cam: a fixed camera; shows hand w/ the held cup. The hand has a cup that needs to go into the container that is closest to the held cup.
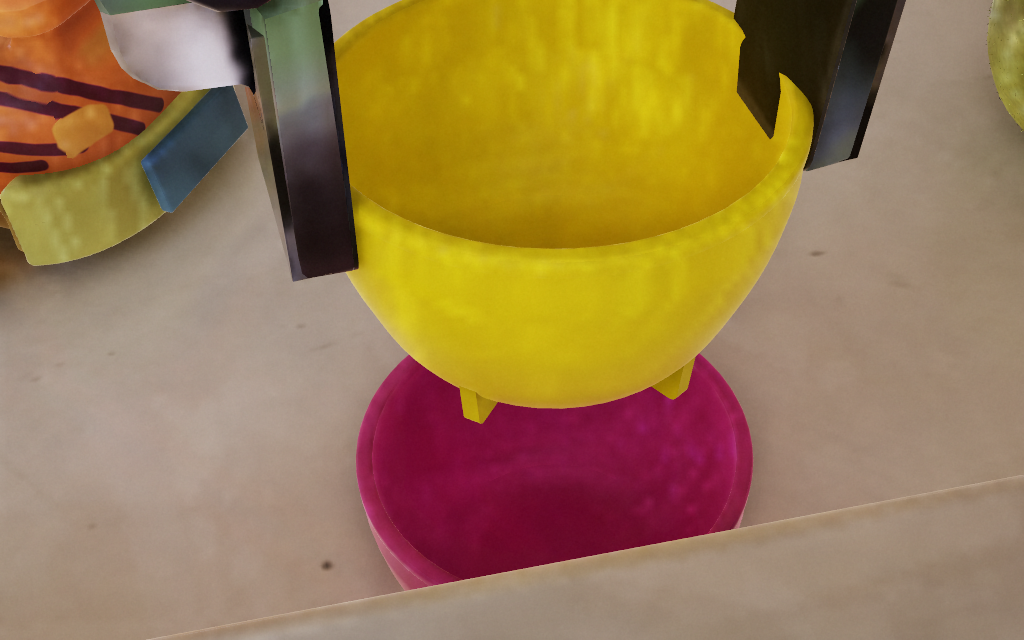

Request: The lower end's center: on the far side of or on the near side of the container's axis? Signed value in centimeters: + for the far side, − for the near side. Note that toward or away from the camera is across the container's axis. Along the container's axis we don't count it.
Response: 0.0
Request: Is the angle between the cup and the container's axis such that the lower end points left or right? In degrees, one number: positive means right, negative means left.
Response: -1
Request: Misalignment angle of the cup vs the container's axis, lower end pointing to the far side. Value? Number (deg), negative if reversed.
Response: -2
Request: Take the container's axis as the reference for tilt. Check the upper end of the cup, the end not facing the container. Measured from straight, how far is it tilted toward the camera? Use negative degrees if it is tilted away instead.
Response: -2°
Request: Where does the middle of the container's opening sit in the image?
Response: (553, 439)
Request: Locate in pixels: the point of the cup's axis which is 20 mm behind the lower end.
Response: (552, 193)
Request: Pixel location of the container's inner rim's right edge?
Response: (737, 437)
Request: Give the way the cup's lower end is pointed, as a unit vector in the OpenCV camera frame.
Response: [0.02, 0.72, 0.69]
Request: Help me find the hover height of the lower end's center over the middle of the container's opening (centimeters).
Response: 2.7
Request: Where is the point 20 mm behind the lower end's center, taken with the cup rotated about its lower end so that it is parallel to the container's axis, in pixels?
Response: (550, 196)
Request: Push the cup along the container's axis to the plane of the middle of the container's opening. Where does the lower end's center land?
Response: (553, 441)
